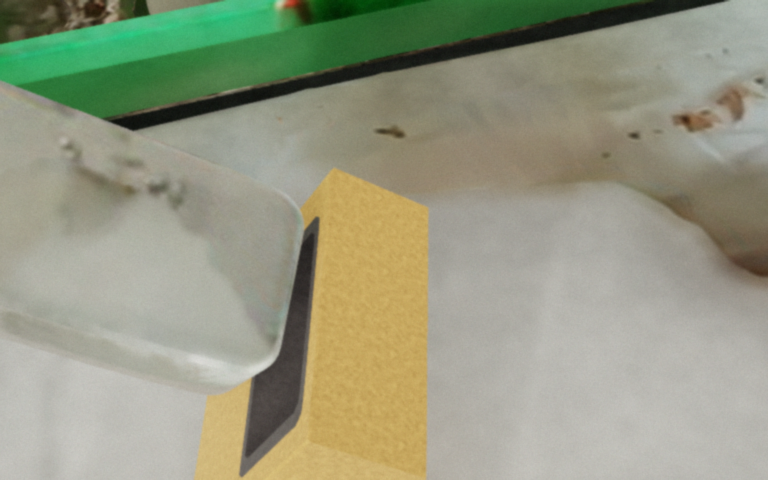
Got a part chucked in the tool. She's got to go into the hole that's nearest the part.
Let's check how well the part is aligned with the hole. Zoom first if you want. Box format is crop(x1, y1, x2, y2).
crop(20, 10, 490, 480)
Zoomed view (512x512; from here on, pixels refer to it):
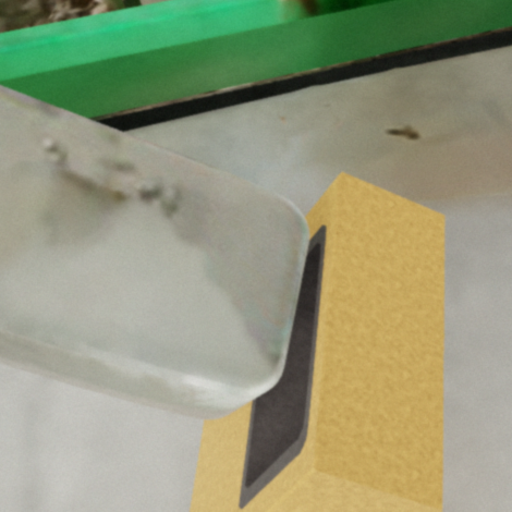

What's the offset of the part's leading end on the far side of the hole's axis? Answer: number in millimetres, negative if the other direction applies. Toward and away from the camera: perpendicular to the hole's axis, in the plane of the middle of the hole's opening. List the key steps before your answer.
Leading end at (276, 318), hole at (284, 360)
Gap along the axis ≈ 3.8 mm
Pushed straight in, it lands at (291, 323)
Its miss has a component of 5.7 px farther from the camera
Scale that way ≈ 1.37 px/mm
Offset = 5.7 / 1.37 = 4.2 mm
=> +4.2

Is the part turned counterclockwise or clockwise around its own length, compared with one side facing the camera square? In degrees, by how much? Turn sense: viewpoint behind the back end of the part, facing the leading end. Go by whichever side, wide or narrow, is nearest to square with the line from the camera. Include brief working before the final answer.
Across its leading end, its midline runs from (259, 400) to (292, 240)
Square to the camera, that would run from (247, 401) to (305, 235)
So it's rolled about 24° counterclockwise
=> counterclockwise, 24°

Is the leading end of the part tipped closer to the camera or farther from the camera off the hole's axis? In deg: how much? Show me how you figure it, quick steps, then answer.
Leading end at (276, 318)
50 mm back along its center line: (65, 245)
If it were straight, that would be at (66, 241)
The difference has a component of 0.4 px closer to the camera
At about 0.59 px/mm, that's 0.4 / 0.59 = 0.7 mm
Its back end leans asin(0.7 / 50) = 1° that way, so its leading end points farther from the camera
=> farther, 1°

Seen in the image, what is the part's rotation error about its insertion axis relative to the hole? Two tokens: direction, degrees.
clockwise 14

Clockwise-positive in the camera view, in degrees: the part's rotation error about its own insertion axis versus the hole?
14°

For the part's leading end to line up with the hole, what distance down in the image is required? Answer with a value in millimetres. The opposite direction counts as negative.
+8.6

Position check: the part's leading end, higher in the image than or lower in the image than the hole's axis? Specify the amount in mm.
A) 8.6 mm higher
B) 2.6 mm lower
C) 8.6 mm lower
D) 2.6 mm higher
A

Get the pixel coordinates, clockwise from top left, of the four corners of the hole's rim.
(322, 237), (303, 433), (244, 491), (268, 301)

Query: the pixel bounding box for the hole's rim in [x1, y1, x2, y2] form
[244, 237, 322, 491]

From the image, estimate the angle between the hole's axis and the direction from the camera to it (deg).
72°

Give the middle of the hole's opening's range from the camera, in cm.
27.2 cm

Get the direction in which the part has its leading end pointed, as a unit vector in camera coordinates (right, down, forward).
[0.86, 0.33, 0.38]

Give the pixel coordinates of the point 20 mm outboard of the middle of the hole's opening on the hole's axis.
(202, 332)

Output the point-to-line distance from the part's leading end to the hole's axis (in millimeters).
9.6 mm
